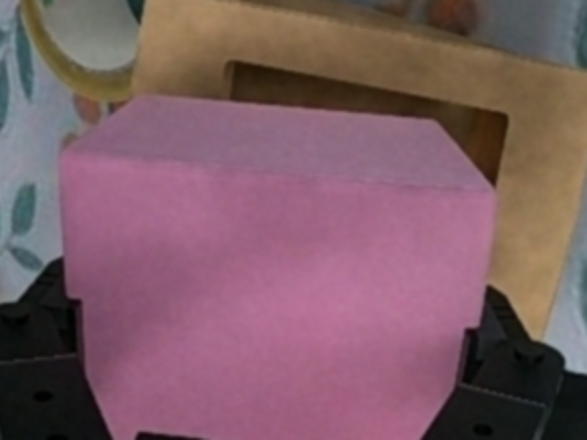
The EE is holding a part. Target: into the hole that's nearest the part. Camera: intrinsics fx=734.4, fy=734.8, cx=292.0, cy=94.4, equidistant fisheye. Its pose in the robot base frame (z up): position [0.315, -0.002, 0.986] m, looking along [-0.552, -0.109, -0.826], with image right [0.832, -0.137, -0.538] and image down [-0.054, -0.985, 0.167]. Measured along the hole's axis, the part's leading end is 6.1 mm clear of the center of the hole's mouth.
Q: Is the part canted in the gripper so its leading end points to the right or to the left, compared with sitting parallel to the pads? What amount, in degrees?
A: 0°
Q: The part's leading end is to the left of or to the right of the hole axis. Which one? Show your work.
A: Leading end at [280, 243], hole at [347, 226]
Gap along the axis ≈ 6.1 mm
Pushed straight in, it lands at [280, 236]
Its miss has a component of 67.4 px to the left
Scale that way ≈ 3.97 px/mm
Offset = 67.4 / 3.97 = 17.0 mm
Answer: left
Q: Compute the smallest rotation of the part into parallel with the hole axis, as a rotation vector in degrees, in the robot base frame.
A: [-4, 2, 2]
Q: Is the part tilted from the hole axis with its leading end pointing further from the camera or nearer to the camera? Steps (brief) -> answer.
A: Leading end at [280, 243]
50 mm back along its center line: [270, 345]
If it were straight, that would be at [275, 327]
The difference has a component of 18.4 px further from the camera
At about 4.97 px/mm, that's 18.4 / 4.97 = 3.7 mm
Its back end leans asin(3.7 / 50) = 4° that way, so its leading end points nearer to the camera
Answer: nearer
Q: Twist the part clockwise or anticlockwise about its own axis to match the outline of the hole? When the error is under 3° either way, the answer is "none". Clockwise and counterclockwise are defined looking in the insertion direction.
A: clockwise
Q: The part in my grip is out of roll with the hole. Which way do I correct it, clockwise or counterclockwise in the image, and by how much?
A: Clockwise, by 6°.
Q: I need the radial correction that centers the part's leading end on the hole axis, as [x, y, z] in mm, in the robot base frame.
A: [14.3, 0.3, -9.2]
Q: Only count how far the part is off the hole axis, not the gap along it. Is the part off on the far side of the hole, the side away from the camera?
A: Yes
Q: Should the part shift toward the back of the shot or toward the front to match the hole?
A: Toward the front
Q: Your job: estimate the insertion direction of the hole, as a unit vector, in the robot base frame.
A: [-0.54, -0.01, -0.84]
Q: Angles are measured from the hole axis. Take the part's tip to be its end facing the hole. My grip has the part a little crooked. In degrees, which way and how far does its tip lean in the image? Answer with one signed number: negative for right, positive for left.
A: -2°
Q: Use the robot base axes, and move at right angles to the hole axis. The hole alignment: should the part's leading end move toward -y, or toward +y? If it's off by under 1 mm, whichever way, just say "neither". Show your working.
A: Move to the right ≈ 17.0 mm, along [0.84, -0.03, -0.54]
Move further from the camera ≈ -0.9 mm, along [-0.03, -1.00, 0.02]
y: 17.0 × -0.03 + -0.9 × -1.0 = 0.4 mm
Answer: neither
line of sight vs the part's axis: 22°
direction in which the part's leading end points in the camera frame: [0.02, -0.18, 0.98]
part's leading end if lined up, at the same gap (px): [348, 233]
